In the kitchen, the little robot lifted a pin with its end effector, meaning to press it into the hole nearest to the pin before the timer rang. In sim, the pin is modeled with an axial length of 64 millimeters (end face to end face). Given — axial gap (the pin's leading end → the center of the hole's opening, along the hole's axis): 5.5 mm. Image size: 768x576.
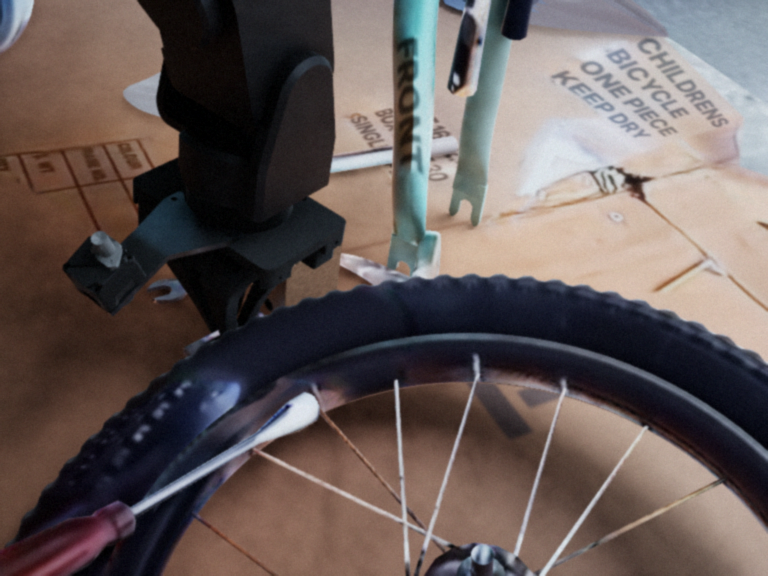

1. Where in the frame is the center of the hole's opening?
(268, 304)
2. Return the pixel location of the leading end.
(260, 315)
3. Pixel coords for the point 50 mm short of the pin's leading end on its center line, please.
(203, 344)
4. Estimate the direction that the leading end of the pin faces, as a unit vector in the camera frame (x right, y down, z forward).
[0.57, -0.32, 0.76]
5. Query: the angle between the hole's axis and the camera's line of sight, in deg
62°
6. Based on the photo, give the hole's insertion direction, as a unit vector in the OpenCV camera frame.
[0.74, -0.36, 0.57]
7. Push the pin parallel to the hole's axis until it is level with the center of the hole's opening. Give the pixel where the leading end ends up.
(267, 311)
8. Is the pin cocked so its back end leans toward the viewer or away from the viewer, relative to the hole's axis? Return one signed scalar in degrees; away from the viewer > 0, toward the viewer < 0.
-14
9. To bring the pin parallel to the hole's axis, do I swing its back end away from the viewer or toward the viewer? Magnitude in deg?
away, 14°
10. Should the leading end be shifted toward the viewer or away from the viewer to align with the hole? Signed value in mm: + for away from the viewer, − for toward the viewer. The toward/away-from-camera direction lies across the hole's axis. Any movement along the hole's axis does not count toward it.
-5.2
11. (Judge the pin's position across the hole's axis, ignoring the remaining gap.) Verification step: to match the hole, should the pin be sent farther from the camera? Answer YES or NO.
NO
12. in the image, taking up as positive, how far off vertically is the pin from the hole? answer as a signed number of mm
-3.9 mm
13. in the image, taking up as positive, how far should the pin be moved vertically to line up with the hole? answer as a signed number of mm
+3.9 mm
